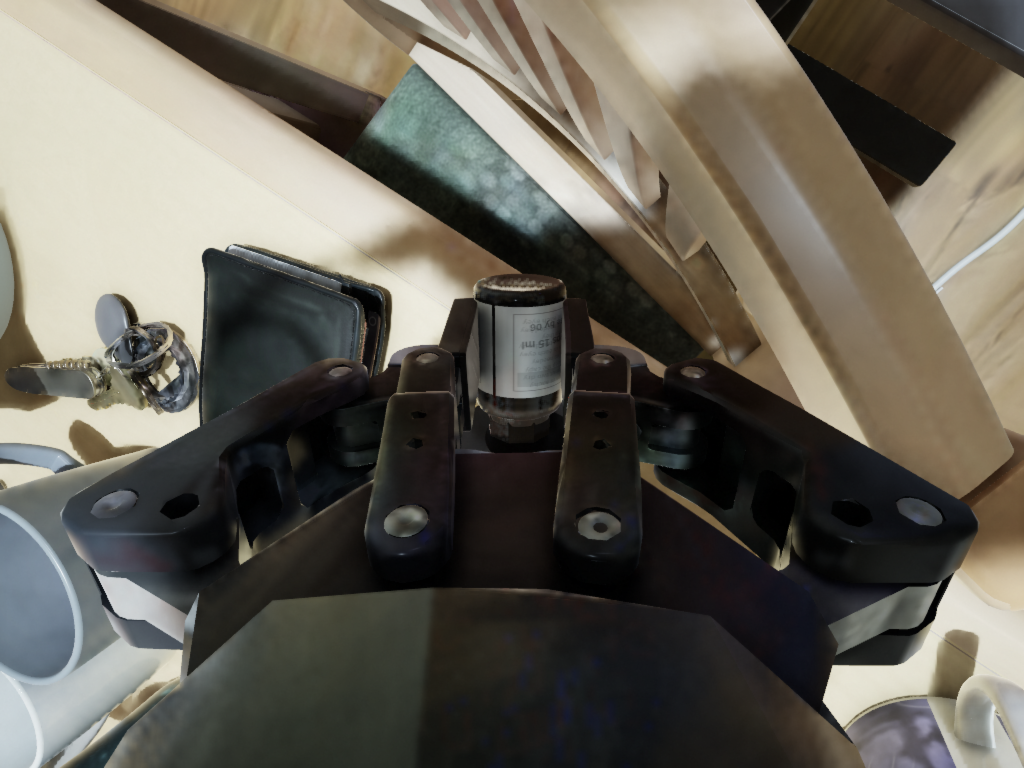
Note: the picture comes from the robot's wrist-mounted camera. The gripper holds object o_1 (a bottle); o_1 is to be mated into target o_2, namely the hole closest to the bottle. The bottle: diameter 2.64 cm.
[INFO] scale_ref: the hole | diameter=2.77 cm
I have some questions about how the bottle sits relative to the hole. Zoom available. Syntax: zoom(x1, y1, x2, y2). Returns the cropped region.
zoom(400, 250, 660, 510)
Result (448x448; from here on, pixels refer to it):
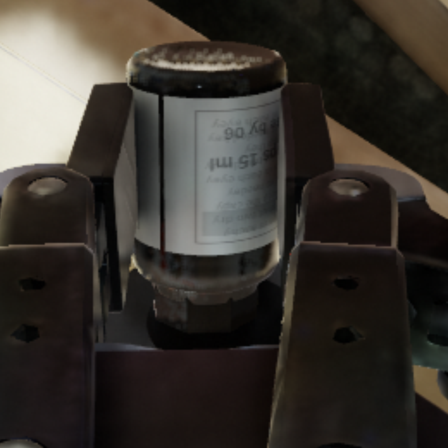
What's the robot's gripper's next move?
Tilt the bottle's back end 4 deg left and 12 deg toward the camera, pivoting on its leading end. Move the bottle 3.1 mm right. Then push it straight in.
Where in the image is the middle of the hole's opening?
(222, 318)
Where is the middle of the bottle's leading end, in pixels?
(205, 309)
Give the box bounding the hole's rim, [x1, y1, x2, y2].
[146, 272, 299, 369]
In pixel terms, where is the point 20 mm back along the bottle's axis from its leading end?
(205, 204)
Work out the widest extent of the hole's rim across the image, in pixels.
153
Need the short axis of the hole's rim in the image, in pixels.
96
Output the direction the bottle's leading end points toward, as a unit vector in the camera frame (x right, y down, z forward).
[0.00, 0.93, 0.38]
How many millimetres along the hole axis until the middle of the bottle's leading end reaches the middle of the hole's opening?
2.4 mm
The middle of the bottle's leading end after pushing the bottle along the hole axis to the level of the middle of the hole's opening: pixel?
(205, 319)
